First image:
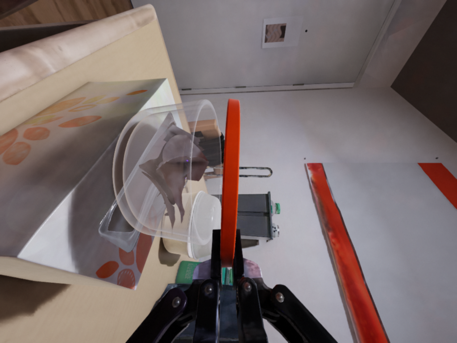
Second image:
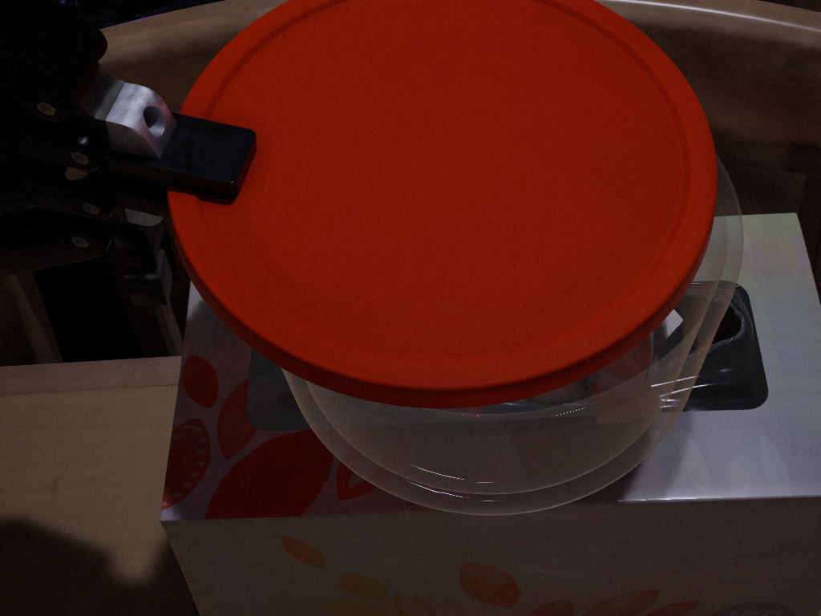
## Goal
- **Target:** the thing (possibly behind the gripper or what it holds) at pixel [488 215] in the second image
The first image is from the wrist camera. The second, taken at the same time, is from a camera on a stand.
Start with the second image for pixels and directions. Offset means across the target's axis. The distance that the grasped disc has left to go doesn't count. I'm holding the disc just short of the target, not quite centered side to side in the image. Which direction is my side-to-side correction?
Rightward.
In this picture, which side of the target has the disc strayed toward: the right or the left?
It has strayed toward the left.
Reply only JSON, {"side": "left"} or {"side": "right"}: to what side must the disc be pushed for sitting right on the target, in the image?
{"side": "right"}
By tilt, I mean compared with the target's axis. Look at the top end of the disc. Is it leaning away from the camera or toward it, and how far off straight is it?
Toward the camera, 5 degrees
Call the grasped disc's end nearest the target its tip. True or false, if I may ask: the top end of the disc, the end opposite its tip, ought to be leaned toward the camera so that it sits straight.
False
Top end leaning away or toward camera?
toward
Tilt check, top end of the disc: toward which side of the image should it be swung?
Left
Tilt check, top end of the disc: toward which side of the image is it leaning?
Right
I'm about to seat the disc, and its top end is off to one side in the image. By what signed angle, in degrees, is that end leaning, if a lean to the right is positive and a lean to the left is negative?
2°
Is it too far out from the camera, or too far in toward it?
Too far out from the camera, 2.3 mm.
